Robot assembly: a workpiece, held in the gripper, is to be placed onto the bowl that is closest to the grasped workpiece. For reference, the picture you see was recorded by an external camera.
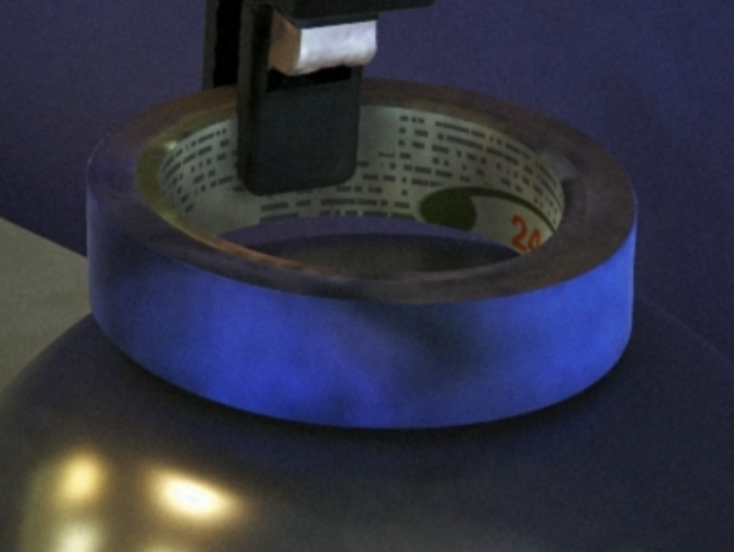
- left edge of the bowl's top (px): [152, 324]
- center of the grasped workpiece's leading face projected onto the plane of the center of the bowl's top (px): [362, 308]
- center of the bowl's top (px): [408, 337]

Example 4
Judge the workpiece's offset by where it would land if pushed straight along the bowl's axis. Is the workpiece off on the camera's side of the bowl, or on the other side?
the other side

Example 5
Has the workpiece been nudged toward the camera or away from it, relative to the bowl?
Away from it

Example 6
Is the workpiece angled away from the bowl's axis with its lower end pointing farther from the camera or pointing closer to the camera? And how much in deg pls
0 degrees

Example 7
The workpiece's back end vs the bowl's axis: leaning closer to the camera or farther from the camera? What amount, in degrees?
0 degrees
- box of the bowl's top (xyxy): [155, 232, 662, 459]
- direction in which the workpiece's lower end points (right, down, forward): [-0.06, 0.91, 0.41]
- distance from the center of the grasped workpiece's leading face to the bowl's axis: 0.0135 m
